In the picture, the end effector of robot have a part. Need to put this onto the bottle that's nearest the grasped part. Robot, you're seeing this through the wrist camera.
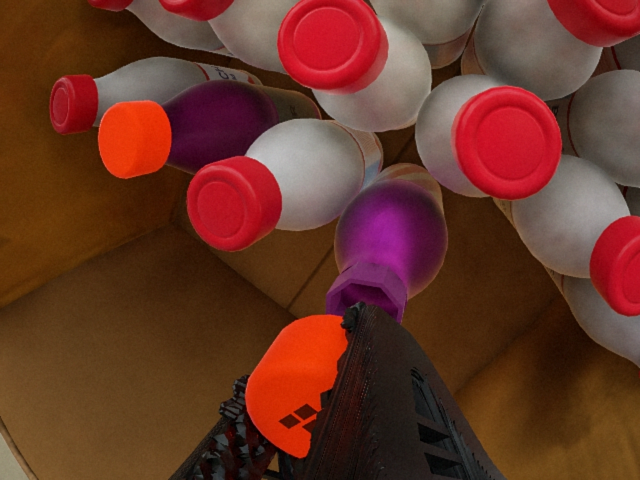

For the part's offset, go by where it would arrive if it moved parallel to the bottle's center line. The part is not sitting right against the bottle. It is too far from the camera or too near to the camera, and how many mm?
Too near to the camera, by 3 mm.

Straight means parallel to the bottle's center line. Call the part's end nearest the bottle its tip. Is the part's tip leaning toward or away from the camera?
It's leaning away from the camera.

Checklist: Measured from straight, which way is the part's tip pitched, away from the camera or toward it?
The tip is pitched 4° away from the camera.

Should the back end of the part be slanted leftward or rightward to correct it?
It should be slanted leftward.

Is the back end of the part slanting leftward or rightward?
It slants rightward.

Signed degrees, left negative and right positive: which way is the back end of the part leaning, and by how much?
+2°
